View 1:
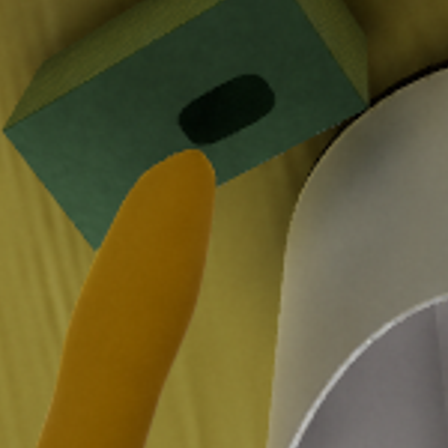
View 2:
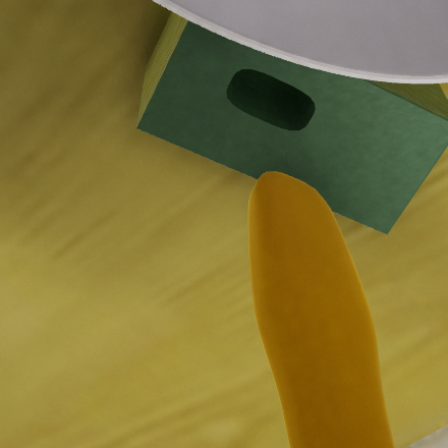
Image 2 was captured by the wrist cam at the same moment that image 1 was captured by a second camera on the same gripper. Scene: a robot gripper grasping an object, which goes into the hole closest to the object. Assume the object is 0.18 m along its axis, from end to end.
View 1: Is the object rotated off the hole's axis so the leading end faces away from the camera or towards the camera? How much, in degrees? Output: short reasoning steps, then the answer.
If it were straight, the object would be seen about 29° from end-on
It's seen about 31° from end-on
Its back end leans 31 - 29 = 2° away from the camera, so its leading end points towards the camera
=> 2° towards
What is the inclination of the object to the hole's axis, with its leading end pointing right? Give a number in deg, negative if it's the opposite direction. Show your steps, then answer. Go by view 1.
Leading end at (178, 165)
50 mm back along its center line: (129, 321)
If it were straight, that would be at (137, 314)
The difference has a component of 6.0 px left
At about 6.33 px/mm, that's 6.0 / 6.33 = 0.9 mm
Its back end leans asin(0.9 / 50) = 1° that way, so its leading end points right
=> 1
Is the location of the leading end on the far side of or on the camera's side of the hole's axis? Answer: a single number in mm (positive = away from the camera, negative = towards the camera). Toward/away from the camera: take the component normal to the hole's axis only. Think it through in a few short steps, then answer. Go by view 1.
View 1: leading end at (178, 165), hole at (226, 110)
View 2: leading end at (285, 183), hole at (271, 100)
Let g be the gap along the axis, d the offset away from view 1's camera, and s the offset to the right in view 1
s ≈ -6.7 mm
In view 1 it looks 12.5 mm out along the axis: 0.44 g + 0.9 d + 0.03 s = 12.5
In view 2 it looks 18.4 mm out along the axis: 0.42 g - 0.14 d - 0.9 s = 18.4
Solving: g = 29.4 mm, d = -0.2 mm
=> -0.2
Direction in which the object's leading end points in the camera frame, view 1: [0.20, -0.42, 0.89]
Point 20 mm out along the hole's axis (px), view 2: (276, 137)
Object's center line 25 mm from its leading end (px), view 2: (299, 247)
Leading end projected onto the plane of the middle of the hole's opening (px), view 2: (277, 124)
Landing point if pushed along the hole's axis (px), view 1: (196, 100)
